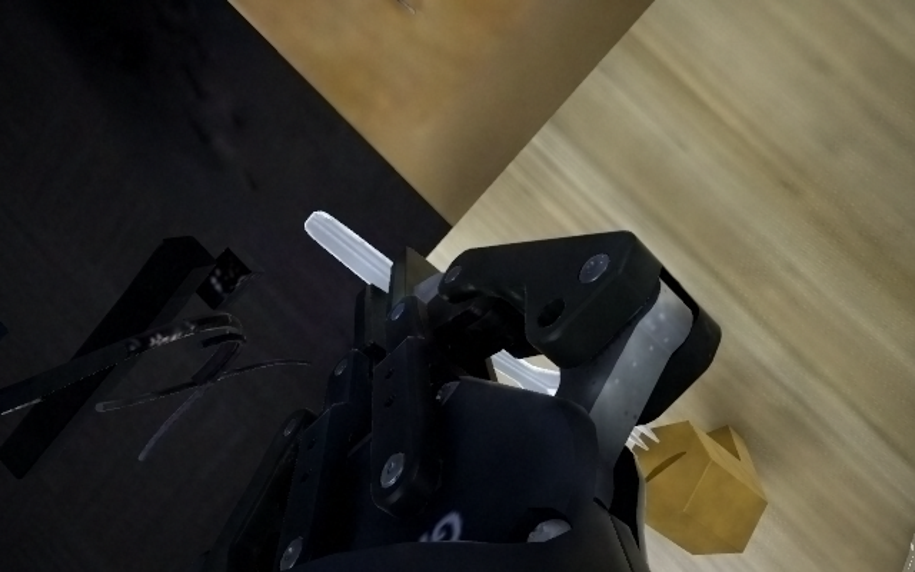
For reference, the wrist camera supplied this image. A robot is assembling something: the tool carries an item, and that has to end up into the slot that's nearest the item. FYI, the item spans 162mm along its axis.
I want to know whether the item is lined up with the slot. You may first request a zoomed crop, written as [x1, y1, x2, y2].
[500, 260, 740, 500]
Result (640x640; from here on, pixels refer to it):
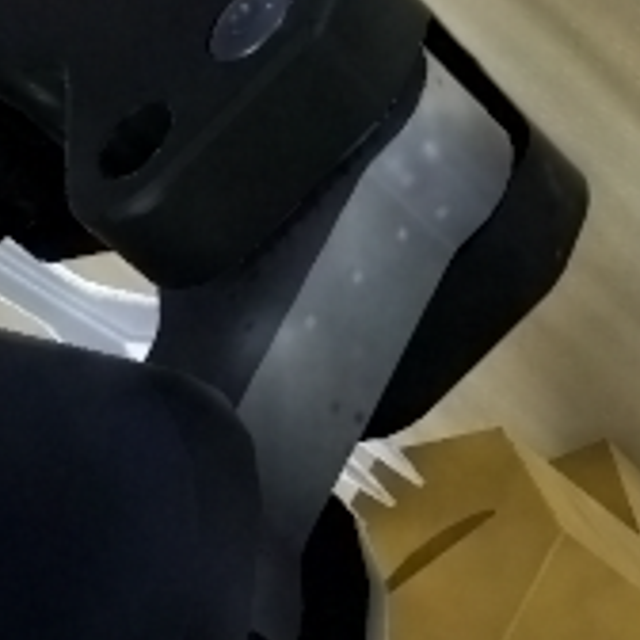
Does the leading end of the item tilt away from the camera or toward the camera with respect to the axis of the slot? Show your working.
If it were straight, the item would be seen about 46° from end-on
It's seen about 42° from end-on
Its back end leans 46 - 42 = 4° toward the camera, so its leading end points away from the camera
Answer: Away
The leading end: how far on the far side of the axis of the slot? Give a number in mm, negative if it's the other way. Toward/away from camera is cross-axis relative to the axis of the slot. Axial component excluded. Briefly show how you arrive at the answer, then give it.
Leading end at [379, 517], slot at [429, 551]
Gap along the axis ≈ 3.8 mm
Pushed straight in, it lands at [395, 528]
Its miss has a component of 41.3 px away from the camera
Scale that way ≈ 5.2 px/mm
Offset = 41.3 / 5.2 = 7.9 mm
Answer: 7.9
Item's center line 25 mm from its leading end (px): [277, 445]
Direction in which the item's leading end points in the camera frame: [0.72, 0.53, 0.45]
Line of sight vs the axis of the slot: 44°
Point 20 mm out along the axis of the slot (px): [343, 489]
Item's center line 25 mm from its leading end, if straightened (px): [272, 438]
